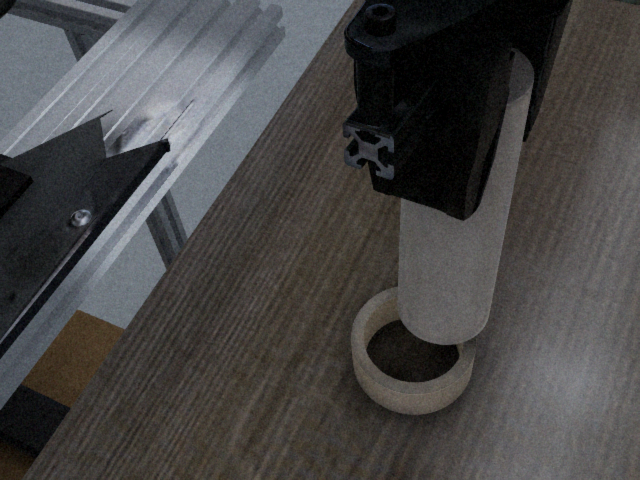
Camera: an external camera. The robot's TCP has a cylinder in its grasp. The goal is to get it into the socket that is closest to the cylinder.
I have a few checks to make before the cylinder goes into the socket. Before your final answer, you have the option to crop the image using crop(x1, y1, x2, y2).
crop(340, 160, 590, 410)
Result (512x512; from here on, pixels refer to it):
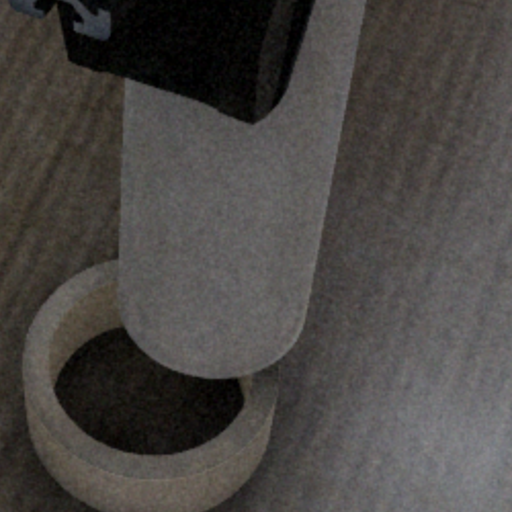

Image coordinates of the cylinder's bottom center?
[210, 302]

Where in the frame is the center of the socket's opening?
[150, 362]

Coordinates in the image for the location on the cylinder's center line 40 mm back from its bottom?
[230, 130]

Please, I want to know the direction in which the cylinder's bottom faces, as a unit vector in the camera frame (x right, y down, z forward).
[0.06, 0.67, 0.74]

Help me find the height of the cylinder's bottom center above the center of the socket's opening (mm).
7.5 mm

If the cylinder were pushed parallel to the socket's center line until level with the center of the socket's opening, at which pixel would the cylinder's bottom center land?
[208, 326]

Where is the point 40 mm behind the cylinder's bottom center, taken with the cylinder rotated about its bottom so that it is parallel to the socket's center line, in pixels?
[227, 150]

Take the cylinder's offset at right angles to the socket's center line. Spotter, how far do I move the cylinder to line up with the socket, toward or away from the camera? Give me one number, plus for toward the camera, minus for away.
+7.6 mm

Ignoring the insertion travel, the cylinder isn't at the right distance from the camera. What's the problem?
It's too far from the camera.

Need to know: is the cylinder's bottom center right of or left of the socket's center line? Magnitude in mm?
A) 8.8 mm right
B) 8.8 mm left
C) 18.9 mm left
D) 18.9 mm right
A

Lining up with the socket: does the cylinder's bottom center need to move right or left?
Left

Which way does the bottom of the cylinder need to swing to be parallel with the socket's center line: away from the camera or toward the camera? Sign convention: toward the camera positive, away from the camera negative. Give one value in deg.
-5.3
